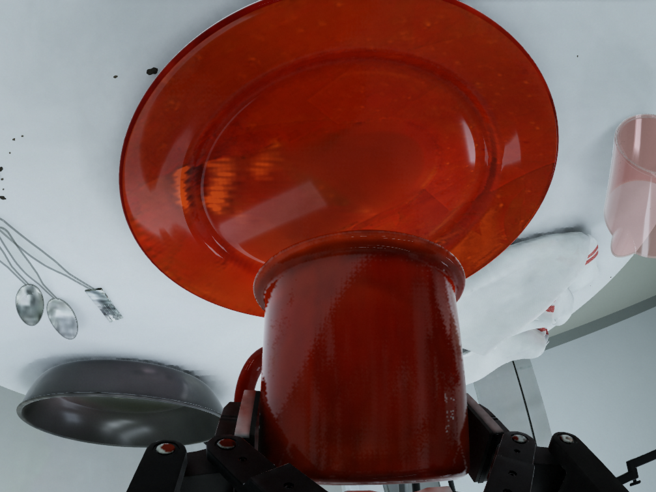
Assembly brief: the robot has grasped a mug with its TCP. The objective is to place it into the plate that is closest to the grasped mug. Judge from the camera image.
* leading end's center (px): (359, 290)
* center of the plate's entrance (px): (340, 206)
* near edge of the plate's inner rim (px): (280, 9)
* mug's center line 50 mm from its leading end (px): (363, 405)
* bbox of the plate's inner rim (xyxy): [126, 4, 527, 308]
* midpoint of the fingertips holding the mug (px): (354, 402)
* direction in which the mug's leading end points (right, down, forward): [0.04, -0.91, 0.41]
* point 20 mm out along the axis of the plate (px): (346, 232)
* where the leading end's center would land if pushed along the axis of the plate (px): (333, 185)
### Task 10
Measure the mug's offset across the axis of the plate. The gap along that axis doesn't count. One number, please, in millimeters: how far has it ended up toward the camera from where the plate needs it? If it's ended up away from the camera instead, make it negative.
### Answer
+18 mm
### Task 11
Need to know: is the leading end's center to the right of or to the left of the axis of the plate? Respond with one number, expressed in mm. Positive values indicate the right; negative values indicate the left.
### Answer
-1
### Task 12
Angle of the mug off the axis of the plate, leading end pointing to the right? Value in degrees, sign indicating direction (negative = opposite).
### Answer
9
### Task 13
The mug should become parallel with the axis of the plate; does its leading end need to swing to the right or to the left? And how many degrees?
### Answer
left, 9°
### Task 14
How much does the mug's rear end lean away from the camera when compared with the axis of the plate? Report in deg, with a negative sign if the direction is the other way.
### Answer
2
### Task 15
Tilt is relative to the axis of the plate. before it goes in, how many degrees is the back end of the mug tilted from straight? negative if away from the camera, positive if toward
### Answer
-2°
